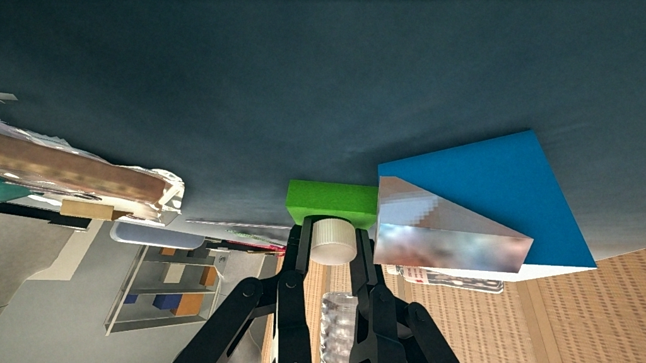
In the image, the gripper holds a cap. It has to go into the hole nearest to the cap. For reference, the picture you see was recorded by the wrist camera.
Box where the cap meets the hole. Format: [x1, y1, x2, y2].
[290, 200, 390, 300]
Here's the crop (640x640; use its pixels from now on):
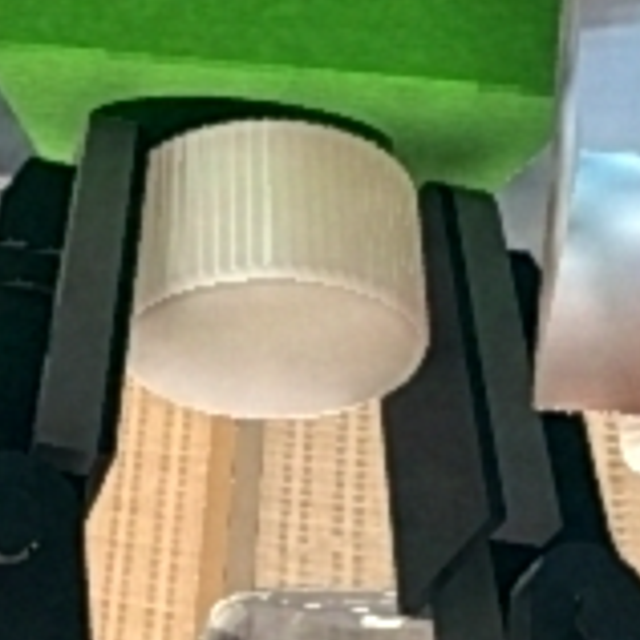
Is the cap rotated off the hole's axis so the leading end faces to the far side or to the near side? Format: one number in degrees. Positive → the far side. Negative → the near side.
22
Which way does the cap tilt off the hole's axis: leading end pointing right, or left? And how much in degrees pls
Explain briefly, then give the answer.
Leading end at (267, 204)
10 mm back along its center line: (268, 287)
If it were straight, that would be at (260, 298)
The difference has a component of 6.9 px right
At about 9.45 px/mm, that's 6.9 / 9.45 = 0.7 mm
Its back end leans asin(0.7 / 10) = 4° that way, so its leading end points left
=> left, 4°
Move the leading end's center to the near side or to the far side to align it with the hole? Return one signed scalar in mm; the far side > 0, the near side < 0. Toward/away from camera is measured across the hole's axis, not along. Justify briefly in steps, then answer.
Leading end at (267, 204), hole at (239, 137)
Gap along the axis ≈ 6.5 mm
Pushed straight in, it lands at (271, 146)
Its miss has a component of 6.1 px to the far side
Scale that way ≈ 2.01 px/mm
Offset = 6.1 / 2.01 = 3.0 mm
=> -3.0
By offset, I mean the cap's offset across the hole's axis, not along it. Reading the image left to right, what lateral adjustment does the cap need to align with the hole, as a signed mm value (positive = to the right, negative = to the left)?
-3.7 mm
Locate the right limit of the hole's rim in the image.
(393, 150)
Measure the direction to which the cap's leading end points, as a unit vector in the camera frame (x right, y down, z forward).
[0.02, -0.69, 0.73]
